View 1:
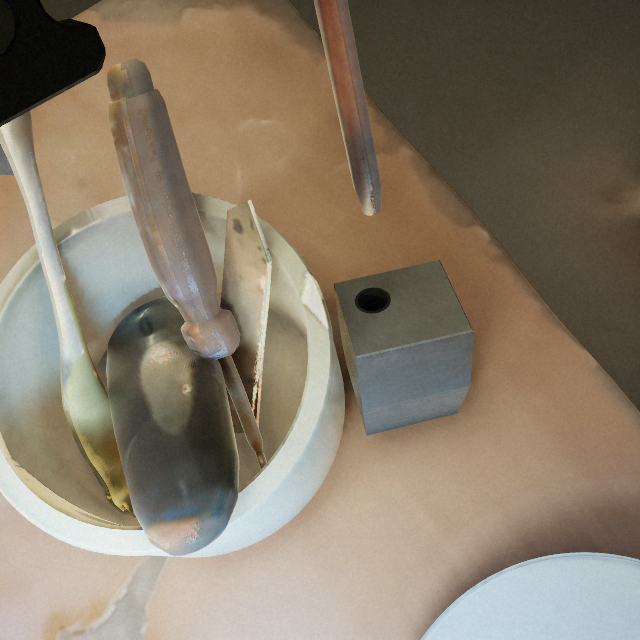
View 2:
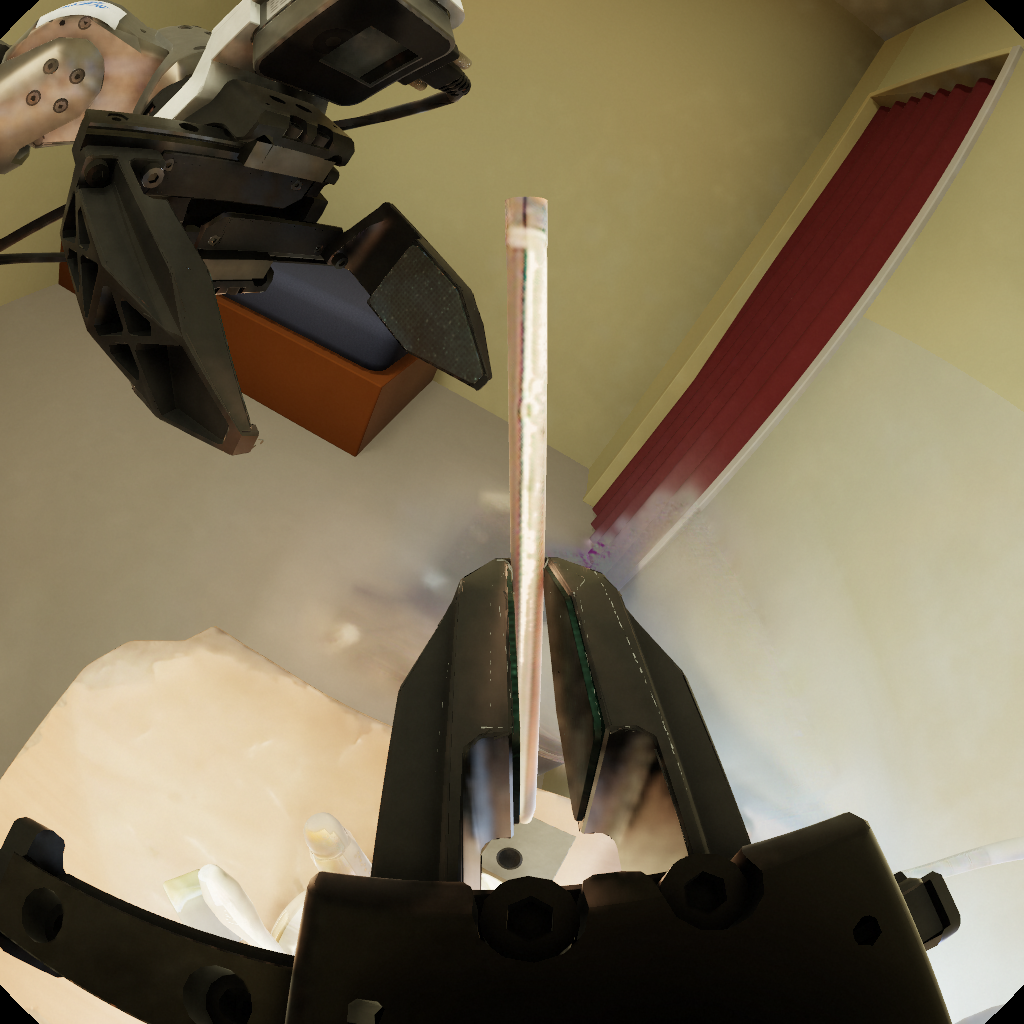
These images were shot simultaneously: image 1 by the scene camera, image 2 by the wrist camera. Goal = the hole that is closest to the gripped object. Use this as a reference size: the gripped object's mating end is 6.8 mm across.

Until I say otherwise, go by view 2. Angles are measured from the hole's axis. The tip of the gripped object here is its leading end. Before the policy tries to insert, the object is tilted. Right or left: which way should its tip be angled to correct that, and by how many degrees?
Left, 9 degrees
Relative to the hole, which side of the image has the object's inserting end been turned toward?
Right
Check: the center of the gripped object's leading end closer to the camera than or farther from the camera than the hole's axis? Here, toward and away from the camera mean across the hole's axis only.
Farther
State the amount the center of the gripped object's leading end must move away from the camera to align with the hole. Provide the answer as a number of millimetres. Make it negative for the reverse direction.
-2
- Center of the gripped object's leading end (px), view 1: [372, 210]
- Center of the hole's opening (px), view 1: [372, 300]
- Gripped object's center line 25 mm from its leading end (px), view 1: [354, 119]
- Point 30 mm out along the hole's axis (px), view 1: [365, 218]
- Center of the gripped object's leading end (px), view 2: [524, 818]
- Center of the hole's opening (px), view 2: [509, 858]
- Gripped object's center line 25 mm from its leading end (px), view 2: [525, 779]
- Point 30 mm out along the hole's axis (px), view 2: [522, 825]
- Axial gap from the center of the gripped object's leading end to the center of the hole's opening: 32 mm
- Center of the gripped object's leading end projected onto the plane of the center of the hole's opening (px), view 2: [510, 854]
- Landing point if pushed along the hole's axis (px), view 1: [379, 297]
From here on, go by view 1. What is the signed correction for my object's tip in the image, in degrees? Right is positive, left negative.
-6°
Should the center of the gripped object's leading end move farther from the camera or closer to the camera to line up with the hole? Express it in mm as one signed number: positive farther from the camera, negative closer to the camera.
-1
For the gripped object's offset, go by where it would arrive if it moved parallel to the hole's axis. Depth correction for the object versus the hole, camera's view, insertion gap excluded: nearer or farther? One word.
nearer
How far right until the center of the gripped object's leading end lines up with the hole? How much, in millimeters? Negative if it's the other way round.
-2
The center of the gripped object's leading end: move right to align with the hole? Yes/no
No
